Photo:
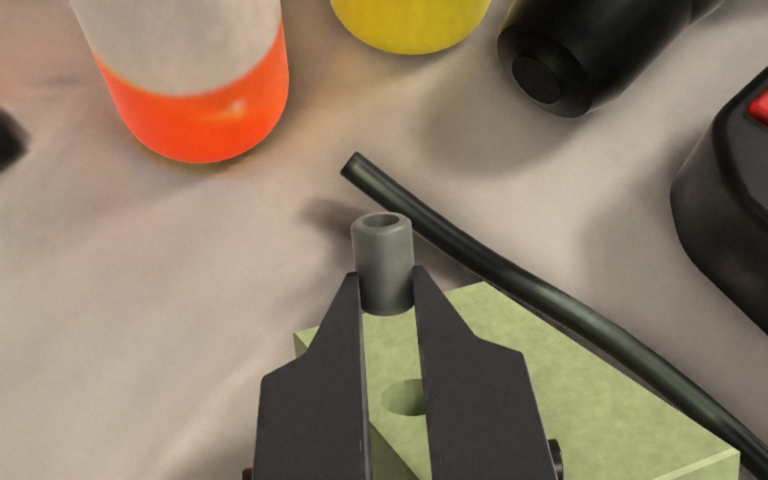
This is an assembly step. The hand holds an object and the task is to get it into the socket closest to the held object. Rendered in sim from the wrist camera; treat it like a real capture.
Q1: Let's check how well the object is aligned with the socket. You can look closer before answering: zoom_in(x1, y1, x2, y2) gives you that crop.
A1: zoom_in(220, 140, 540, 460)
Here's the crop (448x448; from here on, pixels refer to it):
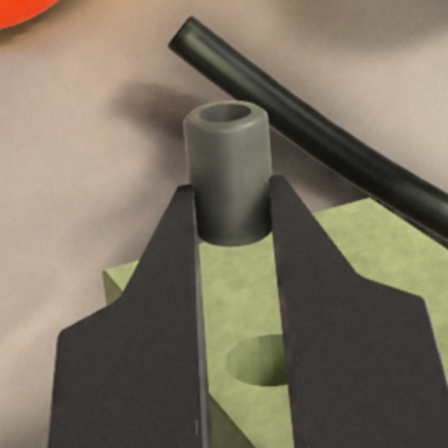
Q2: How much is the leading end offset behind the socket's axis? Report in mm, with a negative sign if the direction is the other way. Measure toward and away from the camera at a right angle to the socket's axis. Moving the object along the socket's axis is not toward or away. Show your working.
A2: Leading end at (235, 231), socket at (273, 359)
Gap along the axis ≈ 18.7 mm
Pushed straight in, it lands at (247, 369)
Its miss has a component of 7.7 px toward the viewer
Scale that way ≈ 4.33 px/mm
Offset = 7.7 / 4.33 = 1.8 mm
=> -1.8
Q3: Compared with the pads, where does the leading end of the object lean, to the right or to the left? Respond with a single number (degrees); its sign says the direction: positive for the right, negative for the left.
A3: 0
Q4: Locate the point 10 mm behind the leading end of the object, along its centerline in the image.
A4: (228, 151)
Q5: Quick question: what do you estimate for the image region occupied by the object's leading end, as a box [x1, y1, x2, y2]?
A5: [194, 214, 276, 249]
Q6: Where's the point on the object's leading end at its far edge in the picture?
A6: (234, 214)
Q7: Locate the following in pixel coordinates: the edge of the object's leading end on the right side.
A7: (276, 227)
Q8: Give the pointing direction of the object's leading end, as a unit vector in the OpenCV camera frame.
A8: [0.08, 0.93, 0.35]
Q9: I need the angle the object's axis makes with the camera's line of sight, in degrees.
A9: 65
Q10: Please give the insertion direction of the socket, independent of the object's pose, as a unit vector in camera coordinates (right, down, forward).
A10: [0.08, 0.93, 0.36]
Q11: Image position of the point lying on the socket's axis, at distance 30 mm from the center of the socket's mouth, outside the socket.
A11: (256, 133)
